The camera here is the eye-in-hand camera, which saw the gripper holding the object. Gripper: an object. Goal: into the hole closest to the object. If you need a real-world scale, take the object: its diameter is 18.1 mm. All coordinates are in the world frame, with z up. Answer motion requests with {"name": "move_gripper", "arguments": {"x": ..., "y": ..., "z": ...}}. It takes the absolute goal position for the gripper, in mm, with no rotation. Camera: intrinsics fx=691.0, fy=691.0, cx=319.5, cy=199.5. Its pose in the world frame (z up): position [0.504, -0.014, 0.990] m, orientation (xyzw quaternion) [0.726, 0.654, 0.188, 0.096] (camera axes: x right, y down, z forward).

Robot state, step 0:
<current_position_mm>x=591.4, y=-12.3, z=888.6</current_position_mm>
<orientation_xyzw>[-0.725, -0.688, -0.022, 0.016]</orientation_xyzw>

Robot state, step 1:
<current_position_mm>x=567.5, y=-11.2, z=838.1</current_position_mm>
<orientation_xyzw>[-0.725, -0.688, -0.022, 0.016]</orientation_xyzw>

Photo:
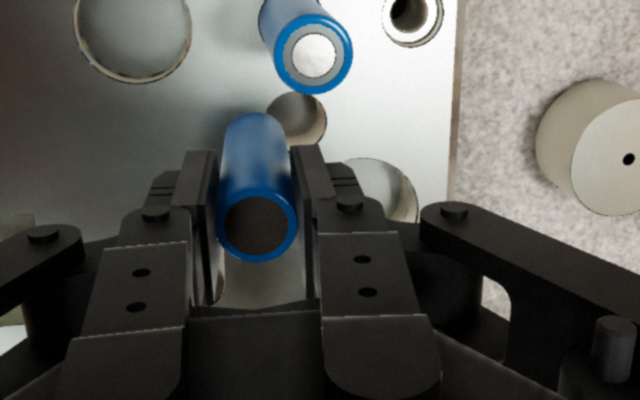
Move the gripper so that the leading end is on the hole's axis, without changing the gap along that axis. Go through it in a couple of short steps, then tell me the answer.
Now at x=567.5, y=-11.2, z=838.1
Move by x=-3.4, y=12.7, z=0.0
x: 567.5 - 3.4 = 564.1
y: -11.2 + 12.7 = 1.5
z: 838.1 + 0.0 = 838.1
=> {"name": "move_gripper", "arguments": {"x": 564.1, "y": 1.5, "z": 838.1}}
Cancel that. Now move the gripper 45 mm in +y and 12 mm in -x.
{"name": "move_gripper", "arguments": {"x": 555.5, "y": 33.8, "z": 838.1}}
